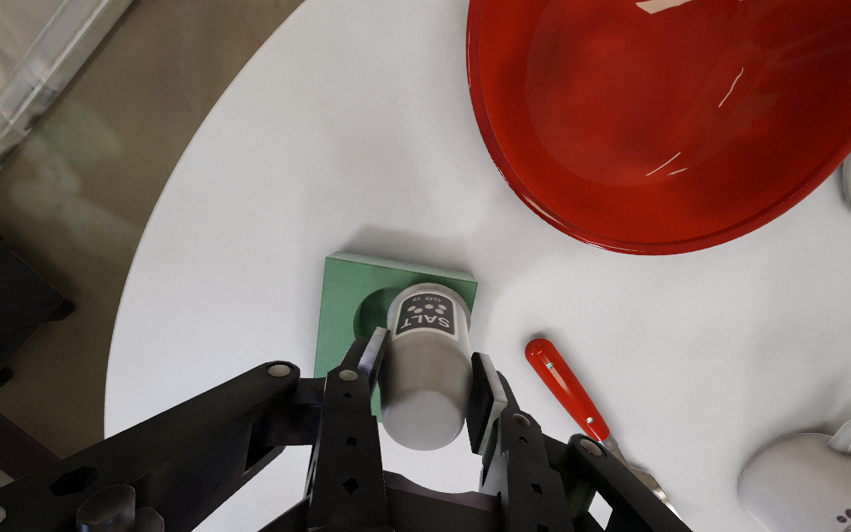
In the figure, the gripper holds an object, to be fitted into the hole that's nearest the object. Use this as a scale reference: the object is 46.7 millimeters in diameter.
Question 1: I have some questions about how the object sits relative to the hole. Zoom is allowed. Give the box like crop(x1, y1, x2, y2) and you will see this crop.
crop(300, 180, 590, 470)
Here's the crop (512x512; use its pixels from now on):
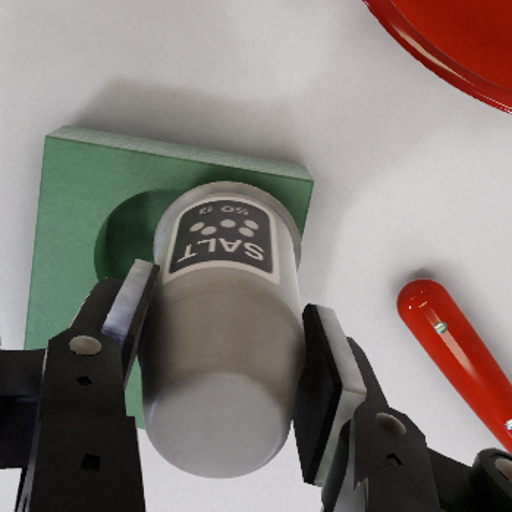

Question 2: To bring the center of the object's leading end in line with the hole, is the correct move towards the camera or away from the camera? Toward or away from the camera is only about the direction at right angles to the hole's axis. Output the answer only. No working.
Away

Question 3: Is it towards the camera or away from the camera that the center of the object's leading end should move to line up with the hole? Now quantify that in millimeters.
Away, 9.1 mm

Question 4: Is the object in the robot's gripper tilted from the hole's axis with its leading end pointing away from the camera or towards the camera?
Towards

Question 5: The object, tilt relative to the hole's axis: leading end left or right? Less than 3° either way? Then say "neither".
neither

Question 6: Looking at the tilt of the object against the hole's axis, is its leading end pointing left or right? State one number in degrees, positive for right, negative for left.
1

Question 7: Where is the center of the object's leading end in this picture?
(227, 247)

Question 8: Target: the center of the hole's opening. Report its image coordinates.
(168, 260)

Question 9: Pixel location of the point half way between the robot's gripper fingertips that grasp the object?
(222, 309)

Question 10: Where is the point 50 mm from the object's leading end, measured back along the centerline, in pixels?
(220, 352)

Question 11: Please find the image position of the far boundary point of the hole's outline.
(159, 328)

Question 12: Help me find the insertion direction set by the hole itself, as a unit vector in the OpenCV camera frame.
[0.01, -0.21, 0.98]

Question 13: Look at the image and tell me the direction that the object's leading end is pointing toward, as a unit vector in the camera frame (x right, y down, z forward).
[0.04, -0.30, 0.95]

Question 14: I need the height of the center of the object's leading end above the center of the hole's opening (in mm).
4.4 mm

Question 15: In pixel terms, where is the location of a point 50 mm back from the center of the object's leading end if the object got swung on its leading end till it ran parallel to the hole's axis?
(227, 334)

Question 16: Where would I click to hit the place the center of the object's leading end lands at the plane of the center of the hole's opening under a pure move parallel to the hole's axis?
(227, 242)

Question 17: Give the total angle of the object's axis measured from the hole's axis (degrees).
6°
